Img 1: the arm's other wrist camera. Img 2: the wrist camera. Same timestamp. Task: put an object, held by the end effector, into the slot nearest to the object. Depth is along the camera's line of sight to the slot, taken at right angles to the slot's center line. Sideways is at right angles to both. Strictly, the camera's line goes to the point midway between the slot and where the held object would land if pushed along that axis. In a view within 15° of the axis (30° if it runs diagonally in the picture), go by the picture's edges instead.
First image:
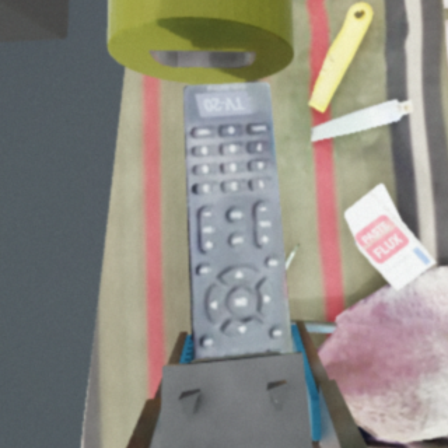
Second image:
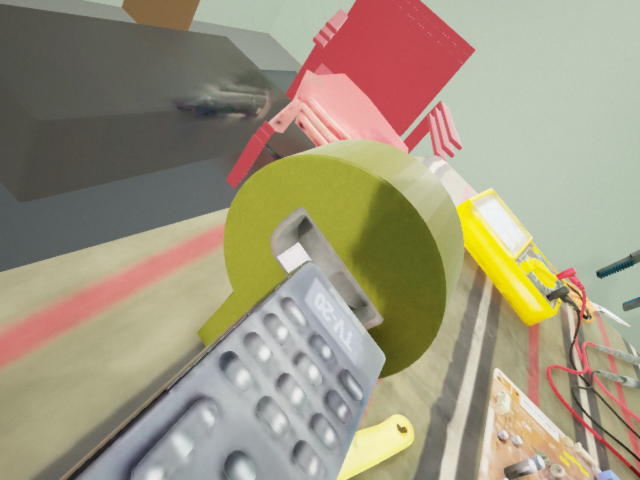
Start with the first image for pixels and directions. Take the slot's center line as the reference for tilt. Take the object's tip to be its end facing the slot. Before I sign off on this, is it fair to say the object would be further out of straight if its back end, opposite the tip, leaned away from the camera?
No

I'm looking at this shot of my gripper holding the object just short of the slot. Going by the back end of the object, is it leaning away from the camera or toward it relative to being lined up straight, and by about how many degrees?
Toward the camera, 2.5°

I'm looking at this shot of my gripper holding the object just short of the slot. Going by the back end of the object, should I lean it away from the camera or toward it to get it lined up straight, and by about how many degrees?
Away from the camera, 2.5°

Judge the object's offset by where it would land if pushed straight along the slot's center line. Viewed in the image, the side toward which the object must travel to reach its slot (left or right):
Left

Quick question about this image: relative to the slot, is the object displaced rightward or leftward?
It's displaced rightward.

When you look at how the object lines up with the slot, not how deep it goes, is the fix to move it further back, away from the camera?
Yes

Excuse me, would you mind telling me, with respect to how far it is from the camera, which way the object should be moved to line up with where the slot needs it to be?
Farther from the camera

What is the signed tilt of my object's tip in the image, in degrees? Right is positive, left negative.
-2.7°

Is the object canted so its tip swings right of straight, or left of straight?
Left

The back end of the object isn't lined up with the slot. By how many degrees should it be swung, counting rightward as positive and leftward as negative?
-2.7°
